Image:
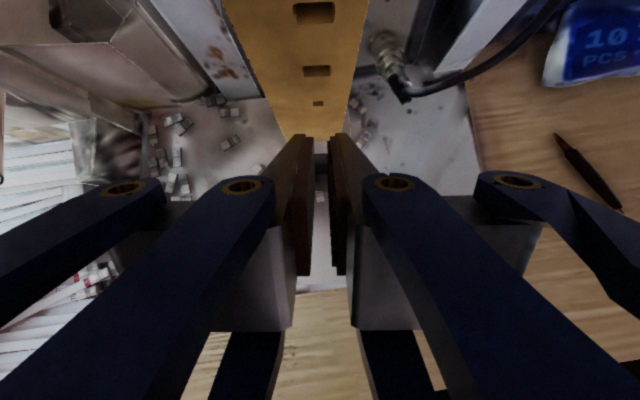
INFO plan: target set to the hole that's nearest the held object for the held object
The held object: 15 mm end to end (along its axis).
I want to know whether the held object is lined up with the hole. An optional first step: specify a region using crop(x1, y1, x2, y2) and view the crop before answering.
crop(200, 20, 420, 240)
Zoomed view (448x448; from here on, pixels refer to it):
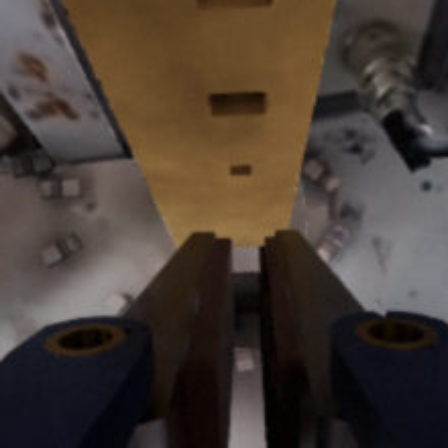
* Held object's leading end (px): (244, 272)
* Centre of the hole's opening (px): (237, 104)
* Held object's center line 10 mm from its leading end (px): (246, 322)
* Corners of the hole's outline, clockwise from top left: (205, 94), (269, 91), (268, 114), (208, 117)
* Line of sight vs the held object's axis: 80°
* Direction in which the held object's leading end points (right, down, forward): [-0.04, -1.00, 0.00]
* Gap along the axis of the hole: 33 mm
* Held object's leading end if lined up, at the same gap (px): (244, 268)
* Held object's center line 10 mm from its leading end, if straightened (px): (246, 321)
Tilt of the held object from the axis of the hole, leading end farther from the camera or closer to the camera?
Closer
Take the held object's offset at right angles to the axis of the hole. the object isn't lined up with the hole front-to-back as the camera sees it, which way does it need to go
forward, toward the camera
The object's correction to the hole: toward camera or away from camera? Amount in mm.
Toward camera, 3 mm.
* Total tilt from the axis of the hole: 4°
